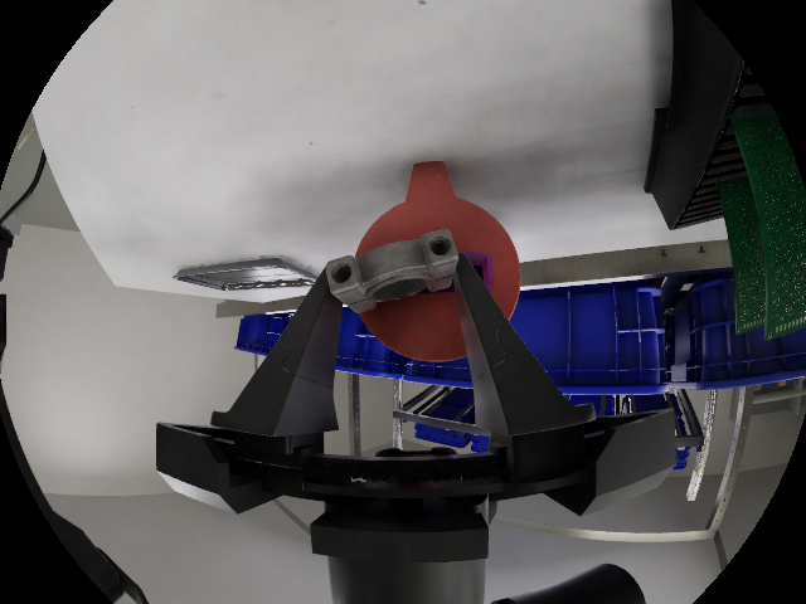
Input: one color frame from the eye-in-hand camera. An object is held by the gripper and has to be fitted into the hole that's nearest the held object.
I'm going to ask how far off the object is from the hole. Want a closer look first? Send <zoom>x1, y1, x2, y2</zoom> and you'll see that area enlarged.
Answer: <zoom>260, 180, 570, 490</zoom>
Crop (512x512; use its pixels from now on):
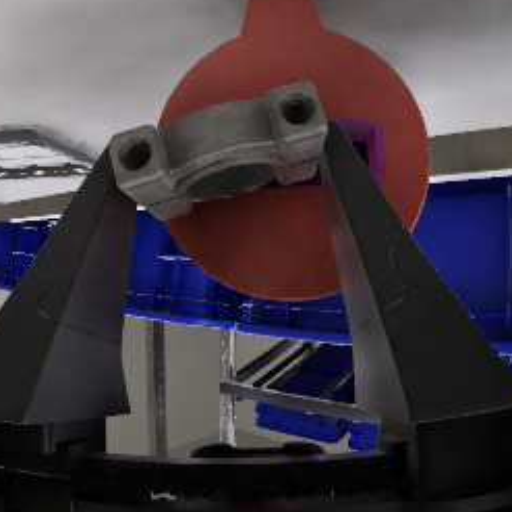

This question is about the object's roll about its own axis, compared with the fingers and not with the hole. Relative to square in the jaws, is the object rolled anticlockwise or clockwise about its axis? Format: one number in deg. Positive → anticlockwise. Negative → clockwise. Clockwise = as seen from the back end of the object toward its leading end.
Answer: 13

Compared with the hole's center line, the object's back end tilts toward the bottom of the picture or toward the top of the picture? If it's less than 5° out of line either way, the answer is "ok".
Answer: Up

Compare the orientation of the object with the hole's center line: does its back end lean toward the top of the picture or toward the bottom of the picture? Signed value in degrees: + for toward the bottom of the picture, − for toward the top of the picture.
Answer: -6

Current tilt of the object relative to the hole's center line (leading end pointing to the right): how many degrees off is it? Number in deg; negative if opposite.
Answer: -6

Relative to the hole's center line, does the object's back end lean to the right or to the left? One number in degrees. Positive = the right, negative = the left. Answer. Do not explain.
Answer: 6

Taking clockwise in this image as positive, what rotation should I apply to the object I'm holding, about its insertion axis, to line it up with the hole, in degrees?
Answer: +15°

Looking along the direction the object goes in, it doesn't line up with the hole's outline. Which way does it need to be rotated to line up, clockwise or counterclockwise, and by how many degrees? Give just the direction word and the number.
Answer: clockwise 15

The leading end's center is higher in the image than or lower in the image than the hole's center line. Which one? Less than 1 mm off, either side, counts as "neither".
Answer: Lower

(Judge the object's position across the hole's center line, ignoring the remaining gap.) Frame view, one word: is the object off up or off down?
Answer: down
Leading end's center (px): (230, 179)
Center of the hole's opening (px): (288, 154)
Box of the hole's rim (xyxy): [201, 120, 378, 189]
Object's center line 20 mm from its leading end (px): (223, 158)
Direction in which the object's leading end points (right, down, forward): [0.08, 0.22, 0.97]
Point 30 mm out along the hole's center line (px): (279, 127)

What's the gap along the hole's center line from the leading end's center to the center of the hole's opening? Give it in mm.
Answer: Can't tell exactly from nearly end-on: roughly 0 to 13 mm. A look from the side would settle it.
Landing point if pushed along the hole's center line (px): (232, 180)
